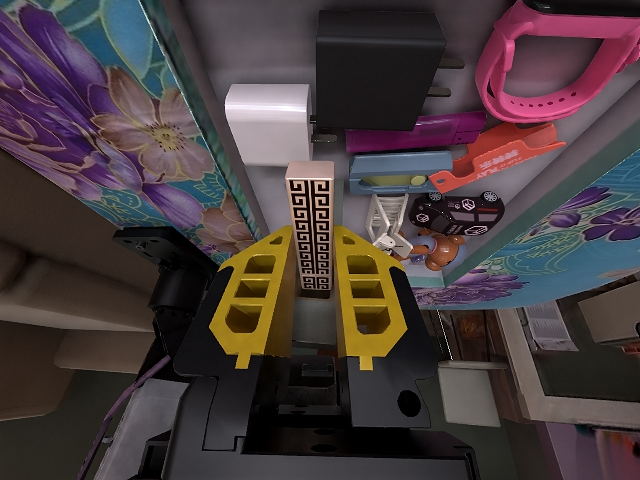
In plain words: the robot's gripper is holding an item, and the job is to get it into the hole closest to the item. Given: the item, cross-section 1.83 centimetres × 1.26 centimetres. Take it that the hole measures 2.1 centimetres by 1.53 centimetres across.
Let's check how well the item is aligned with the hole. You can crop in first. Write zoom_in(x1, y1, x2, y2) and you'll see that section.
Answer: zoom_in(240, 190, 360, 310)
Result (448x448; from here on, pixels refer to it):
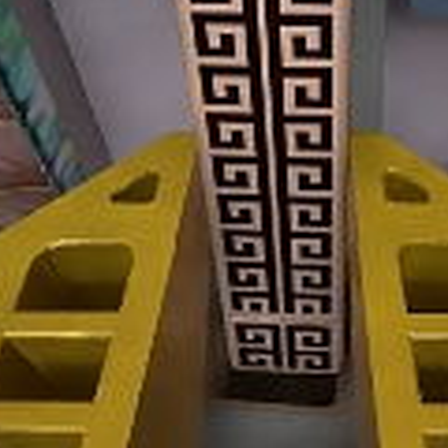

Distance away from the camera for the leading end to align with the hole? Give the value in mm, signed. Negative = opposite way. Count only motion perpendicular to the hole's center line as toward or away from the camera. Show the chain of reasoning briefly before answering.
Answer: Leading end at [287, 342], hole at [276, 358]
Gap along the axis ≈ 3.2 mm
Pushed straight in, it lands at [288, 348]
Its miss has a component of 8.5 px farther from the camera
Scale that way ≈ 5.66 px/mm
Offset = 8.5 / 5.66 = 1.5 mm
=> -1.5

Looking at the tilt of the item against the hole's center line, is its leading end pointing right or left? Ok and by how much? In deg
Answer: left, 1°

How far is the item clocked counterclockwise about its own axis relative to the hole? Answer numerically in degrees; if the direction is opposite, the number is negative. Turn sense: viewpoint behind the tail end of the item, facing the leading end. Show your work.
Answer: Across its leading end, its midline runs from [234, 340] to [340, 344]
Matched to the hole, that would run from [234, 339] to [340, 346]
So it's rolled about 2° counterclockwise
=> 2

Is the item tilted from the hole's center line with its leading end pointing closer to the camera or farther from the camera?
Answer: closer

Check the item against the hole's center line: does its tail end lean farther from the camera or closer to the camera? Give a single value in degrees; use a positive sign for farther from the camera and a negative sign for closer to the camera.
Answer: 12
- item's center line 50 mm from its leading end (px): [274, 131]
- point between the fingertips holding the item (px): [277, 149]
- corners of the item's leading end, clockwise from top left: [238, 309], [341, 313], [339, 378], [230, 373]
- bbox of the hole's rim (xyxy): [209, 312, 341, 408]
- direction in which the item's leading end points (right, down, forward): [0.02, 0.66, 0.75]
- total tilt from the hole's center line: 12°
